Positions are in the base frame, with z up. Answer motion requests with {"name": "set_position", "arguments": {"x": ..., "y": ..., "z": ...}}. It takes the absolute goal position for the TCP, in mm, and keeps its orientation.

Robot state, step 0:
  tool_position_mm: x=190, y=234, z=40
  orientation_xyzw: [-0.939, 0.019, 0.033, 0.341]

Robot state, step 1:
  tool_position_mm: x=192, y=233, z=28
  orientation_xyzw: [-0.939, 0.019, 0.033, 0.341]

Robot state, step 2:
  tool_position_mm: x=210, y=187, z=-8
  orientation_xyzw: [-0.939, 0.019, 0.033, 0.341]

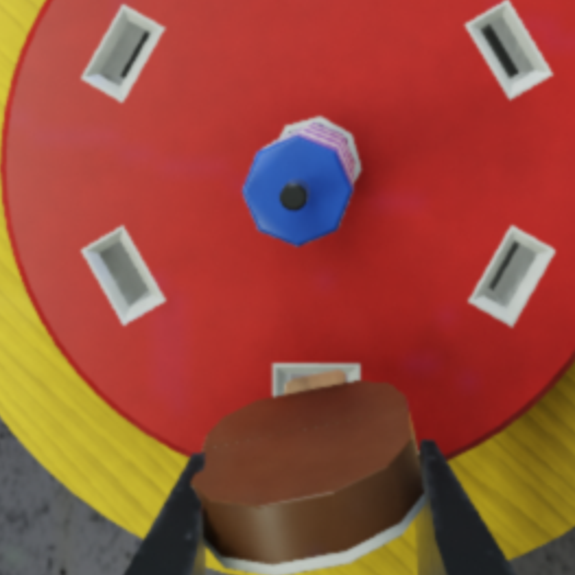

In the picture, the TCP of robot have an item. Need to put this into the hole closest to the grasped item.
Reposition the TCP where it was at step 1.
{"name": "set_position", "arguments": {"x": 192, "y": 233, "z": 28}}
